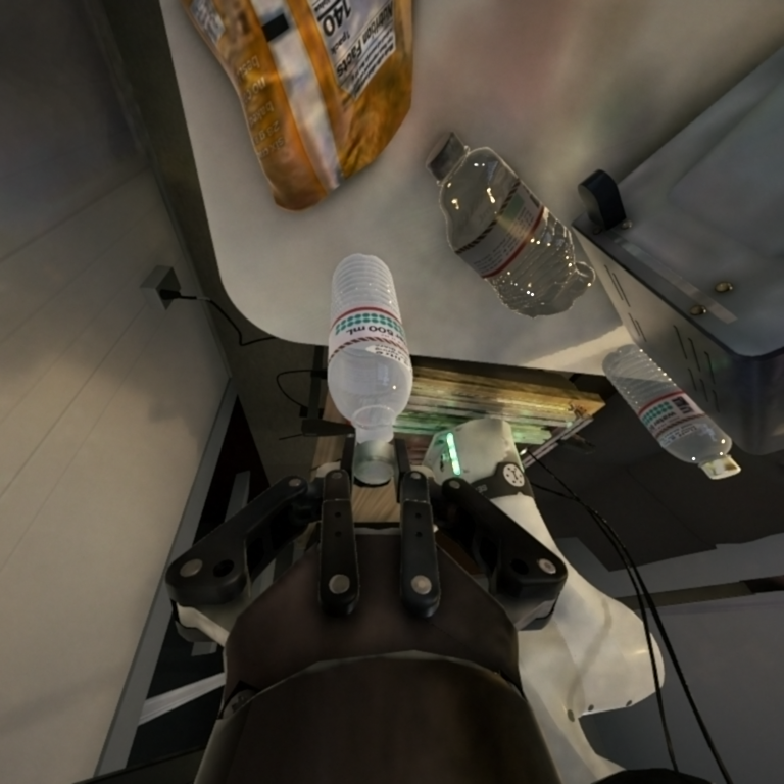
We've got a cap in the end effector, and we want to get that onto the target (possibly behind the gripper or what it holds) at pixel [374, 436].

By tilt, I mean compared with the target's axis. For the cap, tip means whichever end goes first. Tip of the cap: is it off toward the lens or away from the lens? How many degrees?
Away from the lens, 13°

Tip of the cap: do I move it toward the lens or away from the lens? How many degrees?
Toward the lens, 13°

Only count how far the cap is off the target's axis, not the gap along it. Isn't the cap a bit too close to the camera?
No

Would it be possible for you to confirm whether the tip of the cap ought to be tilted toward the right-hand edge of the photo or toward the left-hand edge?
It ought to be tilted toward the left-hand edge.

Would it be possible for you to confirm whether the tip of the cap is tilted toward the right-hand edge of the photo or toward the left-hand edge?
It is tilted toward the right-hand edge.
